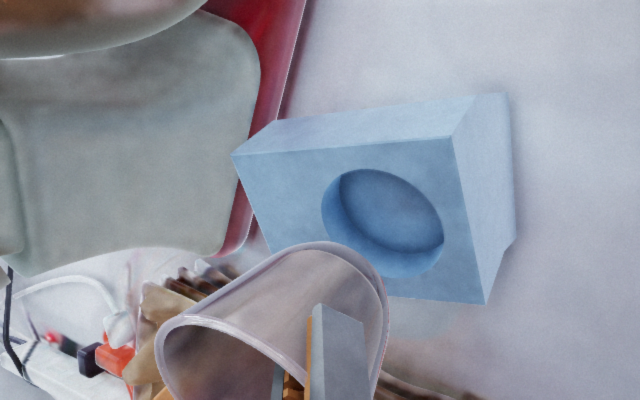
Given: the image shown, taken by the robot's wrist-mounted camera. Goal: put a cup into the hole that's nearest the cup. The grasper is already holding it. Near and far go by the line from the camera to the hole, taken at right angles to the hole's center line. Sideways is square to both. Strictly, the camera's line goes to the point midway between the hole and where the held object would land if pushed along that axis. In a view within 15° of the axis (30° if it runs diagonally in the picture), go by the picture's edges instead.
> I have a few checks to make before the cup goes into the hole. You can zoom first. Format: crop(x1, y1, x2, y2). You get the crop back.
crop(160, 60, 500, 400)
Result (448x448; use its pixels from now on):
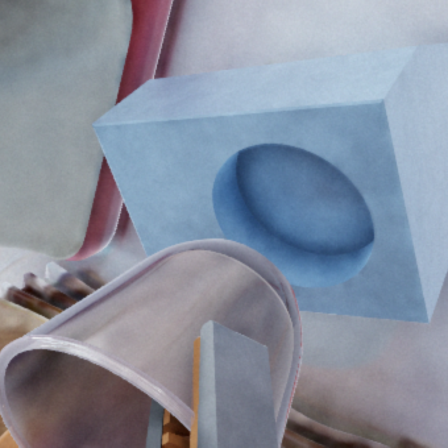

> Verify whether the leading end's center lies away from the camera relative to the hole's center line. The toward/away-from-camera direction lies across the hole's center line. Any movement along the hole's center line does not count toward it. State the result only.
Yes

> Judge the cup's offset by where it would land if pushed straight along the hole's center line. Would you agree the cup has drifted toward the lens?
No

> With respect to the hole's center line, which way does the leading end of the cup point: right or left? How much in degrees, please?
Right, 1 degree

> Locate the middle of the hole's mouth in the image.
[288, 219]

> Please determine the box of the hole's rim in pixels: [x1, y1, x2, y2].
[212, 143, 374, 287]

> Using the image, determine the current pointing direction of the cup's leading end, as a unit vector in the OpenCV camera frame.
[0.48, -0.51, 0.72]

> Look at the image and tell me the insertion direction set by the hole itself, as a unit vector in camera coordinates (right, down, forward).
[0.46, -0.52, 0.72]

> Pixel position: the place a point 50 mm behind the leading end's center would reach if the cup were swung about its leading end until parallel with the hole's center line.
[147, 425]

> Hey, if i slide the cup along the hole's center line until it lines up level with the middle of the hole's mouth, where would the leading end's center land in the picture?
[281, 228]
